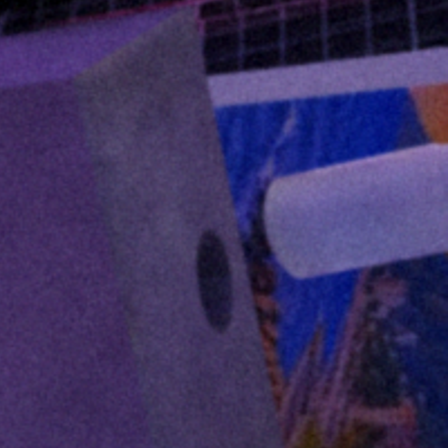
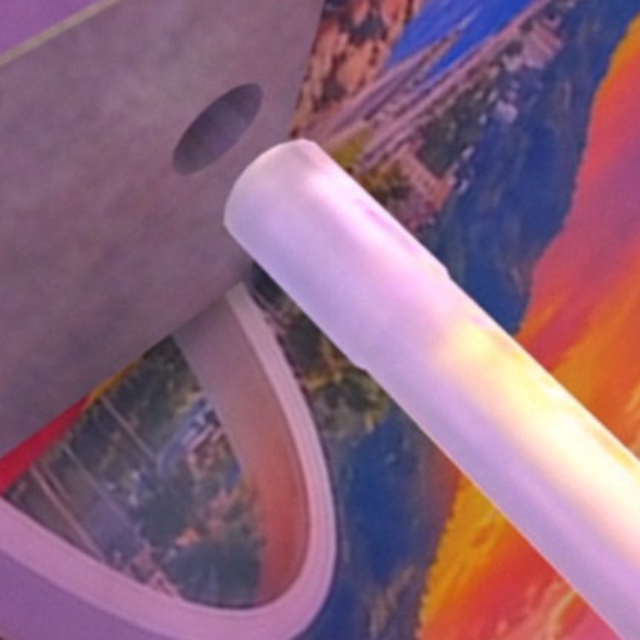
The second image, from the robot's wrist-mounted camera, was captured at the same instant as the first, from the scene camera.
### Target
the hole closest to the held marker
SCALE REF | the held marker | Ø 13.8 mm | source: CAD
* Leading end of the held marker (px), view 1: (281, 230)
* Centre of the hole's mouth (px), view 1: (215, 281)
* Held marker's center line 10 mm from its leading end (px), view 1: (352, 214)
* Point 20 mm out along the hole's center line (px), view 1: (358, 267)
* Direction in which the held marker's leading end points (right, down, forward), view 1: [-0.77, 0.23, 0.60]
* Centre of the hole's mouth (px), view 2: (217, 129)
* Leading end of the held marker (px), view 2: (265, 181)
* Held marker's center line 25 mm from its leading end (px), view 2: (416, 332)
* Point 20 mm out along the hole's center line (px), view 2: (330, 242)
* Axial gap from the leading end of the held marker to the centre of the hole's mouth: 12.2 mm
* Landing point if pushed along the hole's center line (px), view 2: (195, 110)
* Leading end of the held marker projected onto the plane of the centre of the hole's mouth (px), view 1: (194, 239)

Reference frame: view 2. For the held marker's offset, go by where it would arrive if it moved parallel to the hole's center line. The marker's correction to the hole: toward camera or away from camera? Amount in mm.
Away from camera, 9.0 mm.

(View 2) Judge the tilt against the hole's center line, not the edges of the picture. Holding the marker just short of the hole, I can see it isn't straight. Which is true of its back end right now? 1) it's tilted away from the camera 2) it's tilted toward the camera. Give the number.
2

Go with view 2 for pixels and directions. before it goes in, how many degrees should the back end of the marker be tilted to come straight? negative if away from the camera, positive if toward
-8°

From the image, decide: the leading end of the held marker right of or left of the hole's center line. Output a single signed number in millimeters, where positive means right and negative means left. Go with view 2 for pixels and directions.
-0.3

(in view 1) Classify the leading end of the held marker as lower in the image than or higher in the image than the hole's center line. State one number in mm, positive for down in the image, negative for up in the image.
-6.1

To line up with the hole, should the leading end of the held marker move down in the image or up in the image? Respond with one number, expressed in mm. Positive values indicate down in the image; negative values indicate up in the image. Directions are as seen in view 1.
6.1
